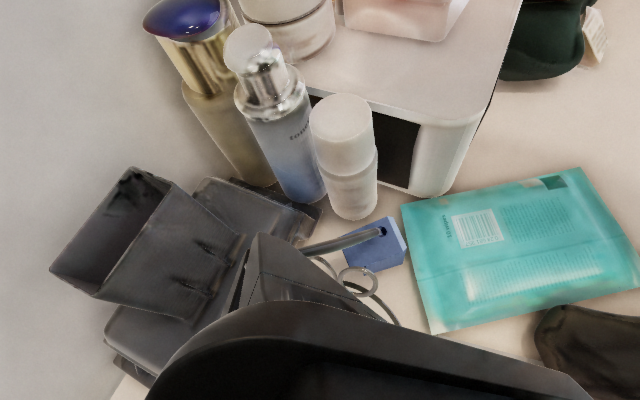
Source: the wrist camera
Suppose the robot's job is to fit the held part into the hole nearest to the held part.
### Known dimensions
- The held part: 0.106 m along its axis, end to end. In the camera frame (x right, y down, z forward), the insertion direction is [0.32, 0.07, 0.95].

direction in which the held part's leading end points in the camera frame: [0.49, -0.01, 0.87]

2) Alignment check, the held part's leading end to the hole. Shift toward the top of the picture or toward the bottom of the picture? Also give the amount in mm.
0.2 mm down
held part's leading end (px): [376, 231]

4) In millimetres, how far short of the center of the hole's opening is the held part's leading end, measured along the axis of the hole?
Unclear when looking along the axis: about 1 to 21 mm. A look from the side would settle it.

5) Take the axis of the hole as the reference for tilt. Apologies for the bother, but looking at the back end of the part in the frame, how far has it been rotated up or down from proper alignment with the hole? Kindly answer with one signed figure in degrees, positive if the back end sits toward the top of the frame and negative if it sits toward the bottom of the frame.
-4°

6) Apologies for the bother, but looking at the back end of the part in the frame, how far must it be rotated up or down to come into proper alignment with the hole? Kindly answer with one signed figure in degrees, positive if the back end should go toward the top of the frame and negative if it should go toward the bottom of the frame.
+4°
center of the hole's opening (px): [381, 231]
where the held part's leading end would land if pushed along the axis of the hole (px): [378, 231]
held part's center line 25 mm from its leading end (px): [359, 236]
